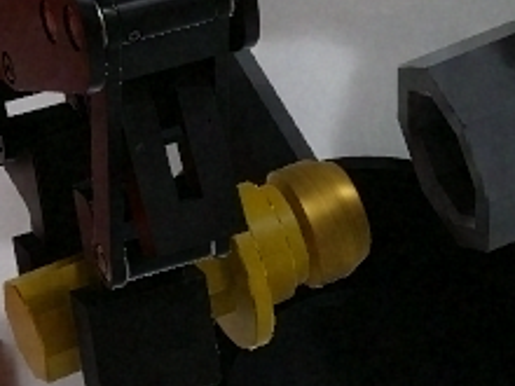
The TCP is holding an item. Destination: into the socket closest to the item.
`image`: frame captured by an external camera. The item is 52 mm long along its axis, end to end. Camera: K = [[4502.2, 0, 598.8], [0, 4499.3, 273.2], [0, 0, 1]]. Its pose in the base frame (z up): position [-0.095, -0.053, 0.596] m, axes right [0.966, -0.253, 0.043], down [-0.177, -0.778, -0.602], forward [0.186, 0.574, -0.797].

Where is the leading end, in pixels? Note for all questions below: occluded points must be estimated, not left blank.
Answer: (349, 208)
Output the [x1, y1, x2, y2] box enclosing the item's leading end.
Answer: [324, 157, 373, 259]
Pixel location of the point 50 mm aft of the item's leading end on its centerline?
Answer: (37, 328)
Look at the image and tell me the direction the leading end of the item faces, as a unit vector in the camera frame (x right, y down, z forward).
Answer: [0.87, -0.35, 0.34]
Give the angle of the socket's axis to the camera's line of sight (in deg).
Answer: 73°
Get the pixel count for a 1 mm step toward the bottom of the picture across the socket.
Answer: 6.8
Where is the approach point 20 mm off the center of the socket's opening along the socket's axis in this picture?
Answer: (320, 207)
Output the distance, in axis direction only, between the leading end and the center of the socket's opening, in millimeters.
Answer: 15.9 mm
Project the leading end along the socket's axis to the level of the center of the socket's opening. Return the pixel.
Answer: (444, 170)
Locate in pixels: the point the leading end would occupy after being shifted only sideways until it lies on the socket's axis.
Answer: (345, 197)
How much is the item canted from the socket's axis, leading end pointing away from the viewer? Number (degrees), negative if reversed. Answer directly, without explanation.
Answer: 1
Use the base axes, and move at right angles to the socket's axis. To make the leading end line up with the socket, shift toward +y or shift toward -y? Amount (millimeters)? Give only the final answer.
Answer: +y, 1.1 mm
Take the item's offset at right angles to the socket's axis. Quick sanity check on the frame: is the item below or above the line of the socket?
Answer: Below
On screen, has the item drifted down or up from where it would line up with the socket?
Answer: Down
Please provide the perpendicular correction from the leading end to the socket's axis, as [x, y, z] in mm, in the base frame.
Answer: [-0.3, 1.1, 1.4]
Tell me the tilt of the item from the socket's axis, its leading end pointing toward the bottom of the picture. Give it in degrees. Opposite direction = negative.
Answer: 1
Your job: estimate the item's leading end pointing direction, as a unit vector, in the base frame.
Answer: [0.97, 0.24, -0.02]
